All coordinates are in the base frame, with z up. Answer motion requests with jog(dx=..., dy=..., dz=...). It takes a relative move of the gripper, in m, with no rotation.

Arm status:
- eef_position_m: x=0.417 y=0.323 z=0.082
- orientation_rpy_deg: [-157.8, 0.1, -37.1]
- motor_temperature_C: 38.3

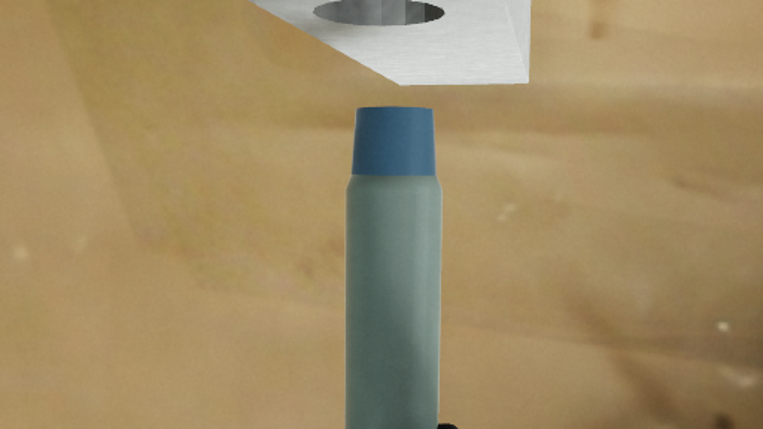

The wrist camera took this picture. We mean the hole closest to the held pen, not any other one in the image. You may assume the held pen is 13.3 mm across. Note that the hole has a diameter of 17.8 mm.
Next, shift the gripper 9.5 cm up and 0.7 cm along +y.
jog(dx=0.000, dy=0.007, dz=0.095)
